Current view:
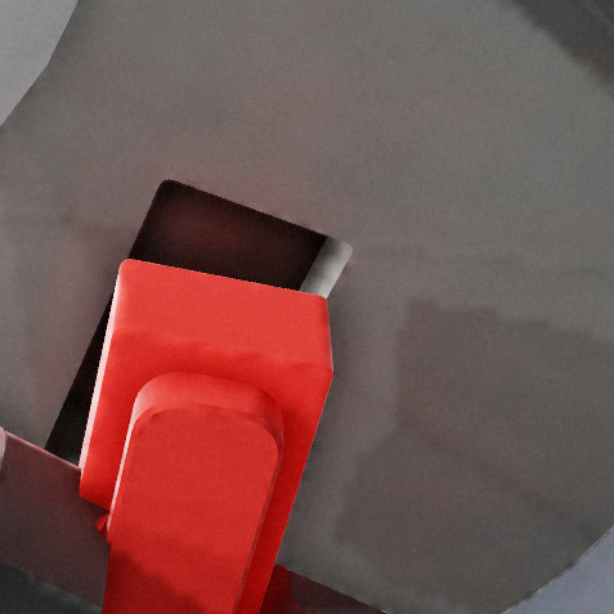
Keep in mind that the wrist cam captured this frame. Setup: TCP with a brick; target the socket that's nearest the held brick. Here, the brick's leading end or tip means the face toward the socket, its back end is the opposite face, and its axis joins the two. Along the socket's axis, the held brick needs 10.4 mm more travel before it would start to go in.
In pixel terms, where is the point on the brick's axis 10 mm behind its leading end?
(180, 520)
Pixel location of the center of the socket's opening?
(187, 358)
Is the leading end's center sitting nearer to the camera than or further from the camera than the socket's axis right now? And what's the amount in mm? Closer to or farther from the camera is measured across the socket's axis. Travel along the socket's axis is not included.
Further, 0.6 mm
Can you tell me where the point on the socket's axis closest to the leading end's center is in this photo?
(181, 435)
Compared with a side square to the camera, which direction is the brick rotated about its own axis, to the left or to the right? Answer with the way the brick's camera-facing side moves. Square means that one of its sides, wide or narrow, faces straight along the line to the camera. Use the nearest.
Right
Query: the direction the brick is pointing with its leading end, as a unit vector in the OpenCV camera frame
[0.05, -0.53, 0.84]
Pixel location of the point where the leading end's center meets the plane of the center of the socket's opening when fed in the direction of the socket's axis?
(190, 363)
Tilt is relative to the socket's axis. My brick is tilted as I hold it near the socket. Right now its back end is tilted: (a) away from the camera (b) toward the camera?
b
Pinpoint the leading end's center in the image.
(184, 441)
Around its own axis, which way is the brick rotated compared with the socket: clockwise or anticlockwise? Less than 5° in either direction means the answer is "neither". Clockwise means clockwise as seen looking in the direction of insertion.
Anticlockwise
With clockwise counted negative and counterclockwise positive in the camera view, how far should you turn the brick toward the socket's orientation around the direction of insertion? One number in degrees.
-10°
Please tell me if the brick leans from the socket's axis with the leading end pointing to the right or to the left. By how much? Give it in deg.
Left, 1°
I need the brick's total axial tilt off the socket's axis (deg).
5°
